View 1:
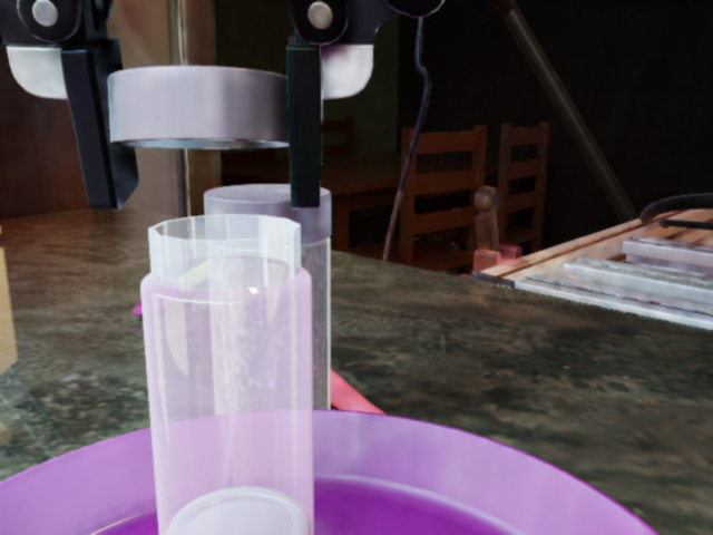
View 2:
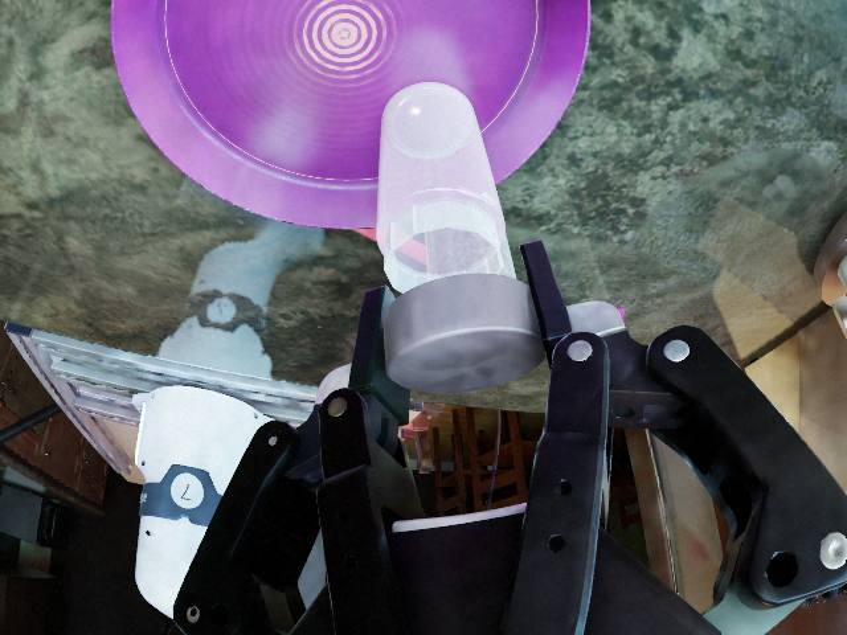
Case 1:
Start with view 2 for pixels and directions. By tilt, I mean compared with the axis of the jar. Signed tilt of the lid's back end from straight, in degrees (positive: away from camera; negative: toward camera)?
+6°

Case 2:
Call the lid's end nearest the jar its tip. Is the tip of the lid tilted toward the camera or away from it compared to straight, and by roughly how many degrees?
Toward the camera, 6°

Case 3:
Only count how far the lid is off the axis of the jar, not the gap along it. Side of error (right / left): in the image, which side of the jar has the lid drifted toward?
Right

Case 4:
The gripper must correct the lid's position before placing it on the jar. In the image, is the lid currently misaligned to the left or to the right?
To the right

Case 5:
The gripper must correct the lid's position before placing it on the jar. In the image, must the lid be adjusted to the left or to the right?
To the left

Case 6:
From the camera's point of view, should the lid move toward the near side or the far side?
Toward the far side.

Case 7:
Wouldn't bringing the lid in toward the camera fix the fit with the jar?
No

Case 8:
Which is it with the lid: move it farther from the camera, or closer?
Move it farther from the camera, 2.3 mm.

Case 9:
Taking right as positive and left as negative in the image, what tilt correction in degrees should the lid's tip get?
2°

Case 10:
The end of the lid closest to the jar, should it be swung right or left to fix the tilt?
It should be swung right.
